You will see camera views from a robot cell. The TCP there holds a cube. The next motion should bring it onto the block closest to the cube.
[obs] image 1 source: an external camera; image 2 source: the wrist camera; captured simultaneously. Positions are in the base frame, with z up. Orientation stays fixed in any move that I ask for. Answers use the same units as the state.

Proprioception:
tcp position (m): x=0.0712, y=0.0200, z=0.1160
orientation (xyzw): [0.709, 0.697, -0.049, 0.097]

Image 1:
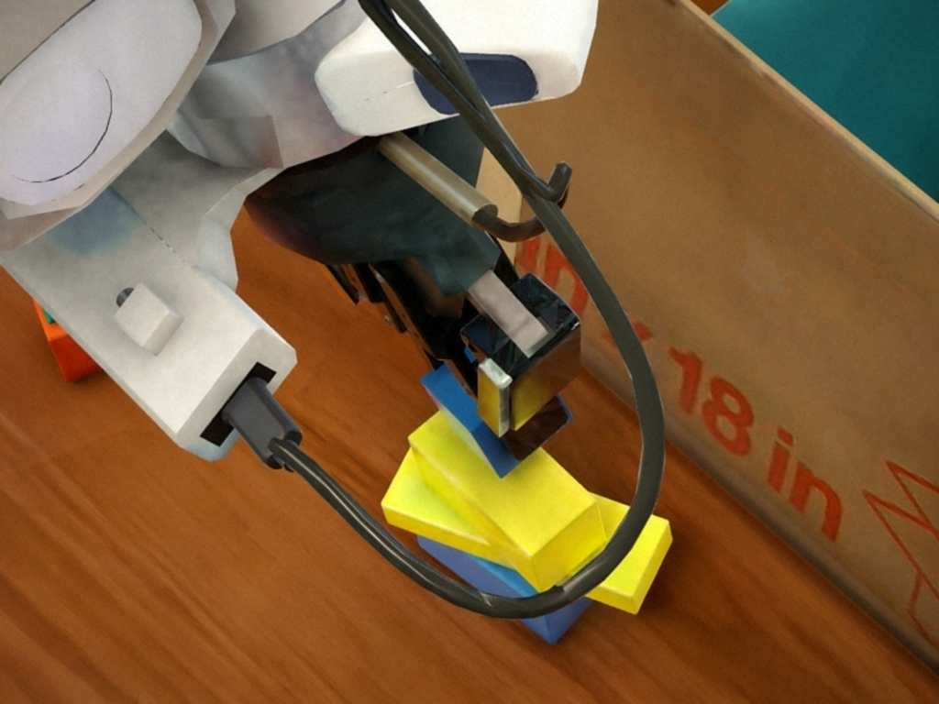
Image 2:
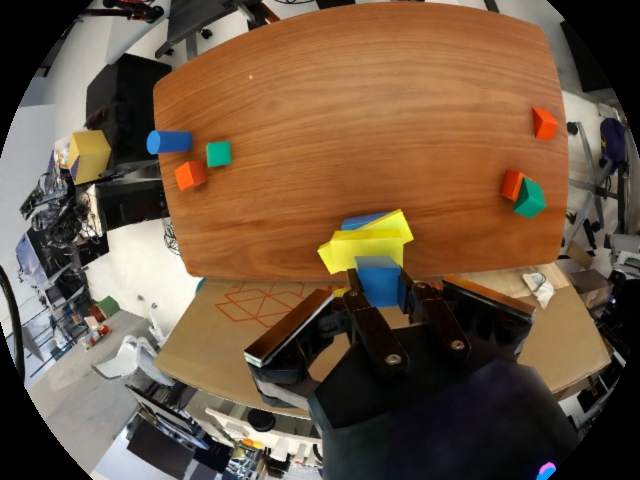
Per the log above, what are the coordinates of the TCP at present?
x=0.0712, y=0.0200, z=0.1160
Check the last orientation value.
[0.709, 0.697, -0.049, 0.097]
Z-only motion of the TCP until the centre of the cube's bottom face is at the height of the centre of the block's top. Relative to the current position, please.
x=0.0000, y=0.0000, z=-0.0116
